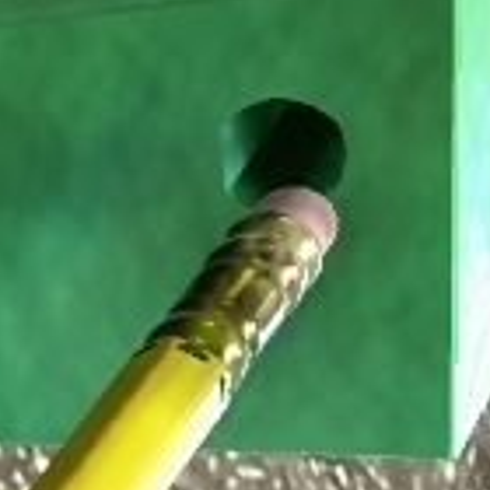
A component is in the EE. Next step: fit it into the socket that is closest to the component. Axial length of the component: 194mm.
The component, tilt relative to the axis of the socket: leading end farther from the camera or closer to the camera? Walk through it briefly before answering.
If it were straight, the component would be seen about 33° from end-on
It's seen about 39° from end-on
Its tail end leans 39 - 33 = 6° farther from the camera, so its leading end points closer to the camera
Answer: Closer

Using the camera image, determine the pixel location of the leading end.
(298, 217)

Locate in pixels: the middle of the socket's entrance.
(277, 157)

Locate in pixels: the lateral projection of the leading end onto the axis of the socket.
(254, 192)

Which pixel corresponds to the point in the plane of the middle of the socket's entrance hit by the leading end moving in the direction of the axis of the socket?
(321, 182)
